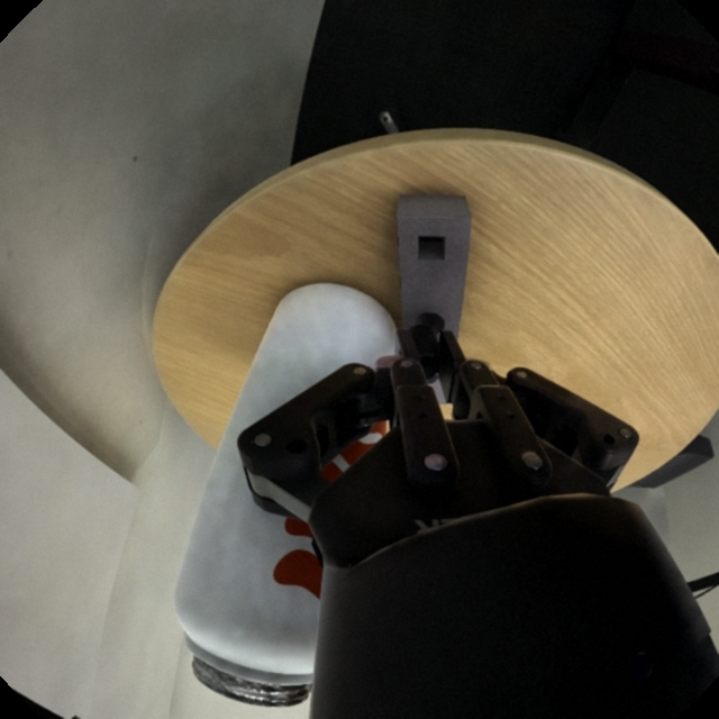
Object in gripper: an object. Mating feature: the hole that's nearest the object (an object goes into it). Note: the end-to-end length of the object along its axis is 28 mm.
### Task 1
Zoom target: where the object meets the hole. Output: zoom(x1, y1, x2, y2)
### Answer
zoom(360, 290, 480, 410)
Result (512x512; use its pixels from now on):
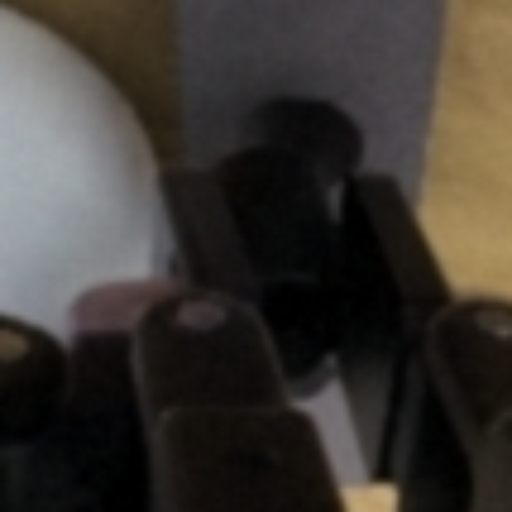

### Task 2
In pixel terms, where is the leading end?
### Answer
x=263, y=187

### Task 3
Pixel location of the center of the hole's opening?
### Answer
x=296, y=147

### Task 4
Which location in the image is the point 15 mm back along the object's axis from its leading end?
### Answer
x=274, y=276

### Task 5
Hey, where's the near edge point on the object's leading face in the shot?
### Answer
x=264, y=143

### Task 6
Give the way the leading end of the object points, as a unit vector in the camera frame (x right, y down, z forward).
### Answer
[0.03, -0.77, 0.64]

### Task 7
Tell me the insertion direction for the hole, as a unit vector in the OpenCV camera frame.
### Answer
[0.15, -0.77, 0.61]

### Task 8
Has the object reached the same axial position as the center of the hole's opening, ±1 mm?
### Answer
No

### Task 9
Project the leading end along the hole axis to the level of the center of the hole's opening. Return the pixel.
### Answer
x=265, y=138

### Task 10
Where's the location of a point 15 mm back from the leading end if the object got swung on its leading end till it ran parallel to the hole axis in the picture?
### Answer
x=259, y=276

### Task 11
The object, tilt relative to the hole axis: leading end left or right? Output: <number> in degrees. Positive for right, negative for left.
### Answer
-6.9

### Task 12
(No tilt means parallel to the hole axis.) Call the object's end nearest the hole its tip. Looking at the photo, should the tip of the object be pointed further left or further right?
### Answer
It should be pointed further right.

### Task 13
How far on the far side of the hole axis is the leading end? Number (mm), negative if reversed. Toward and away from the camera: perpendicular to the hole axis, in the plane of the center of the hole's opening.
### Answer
-1

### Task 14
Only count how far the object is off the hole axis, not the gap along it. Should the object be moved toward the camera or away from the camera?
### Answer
away from the camera
